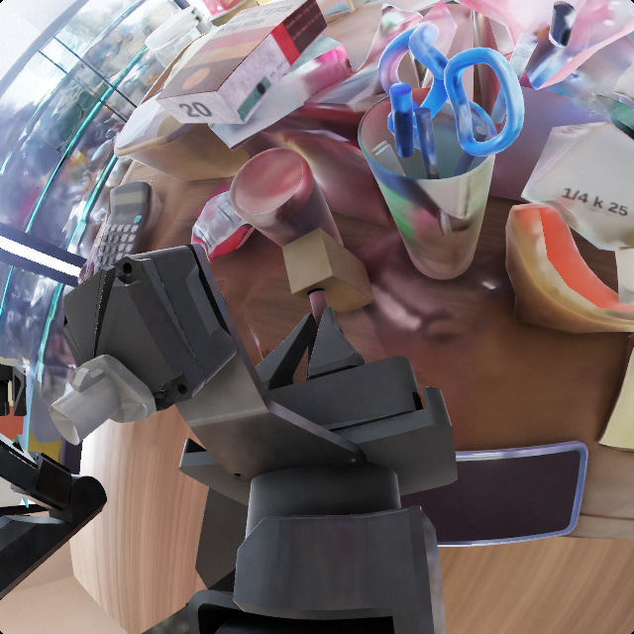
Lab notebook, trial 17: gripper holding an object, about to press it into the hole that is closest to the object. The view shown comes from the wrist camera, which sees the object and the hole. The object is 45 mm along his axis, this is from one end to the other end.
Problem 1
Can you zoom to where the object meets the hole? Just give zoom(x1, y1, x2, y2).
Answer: zoom(260, 250, 360, 350)
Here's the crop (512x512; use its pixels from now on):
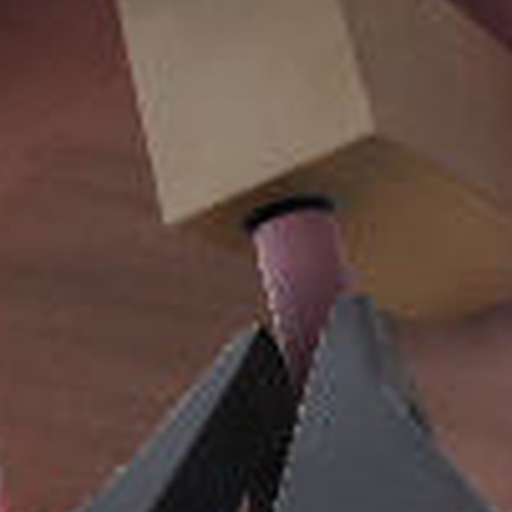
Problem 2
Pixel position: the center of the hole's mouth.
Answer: (289, 216)
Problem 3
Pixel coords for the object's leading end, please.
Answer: (294, 227)
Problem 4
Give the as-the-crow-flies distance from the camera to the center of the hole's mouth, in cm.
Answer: 19.6 cm
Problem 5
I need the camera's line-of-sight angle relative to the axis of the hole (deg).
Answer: 68 degrees
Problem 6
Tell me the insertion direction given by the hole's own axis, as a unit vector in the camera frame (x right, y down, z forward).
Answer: [-0.23, -0.93, 0.30]
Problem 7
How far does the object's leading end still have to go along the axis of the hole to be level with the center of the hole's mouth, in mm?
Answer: 3.5 mm
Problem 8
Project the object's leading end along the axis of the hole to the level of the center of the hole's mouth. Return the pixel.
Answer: (287, 201)
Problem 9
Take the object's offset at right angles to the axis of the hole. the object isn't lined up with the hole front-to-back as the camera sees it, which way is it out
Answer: forward, toward the camera
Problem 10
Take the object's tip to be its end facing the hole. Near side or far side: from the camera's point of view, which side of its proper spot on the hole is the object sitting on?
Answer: Near side
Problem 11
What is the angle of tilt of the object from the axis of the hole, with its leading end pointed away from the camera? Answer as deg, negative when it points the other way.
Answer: 0
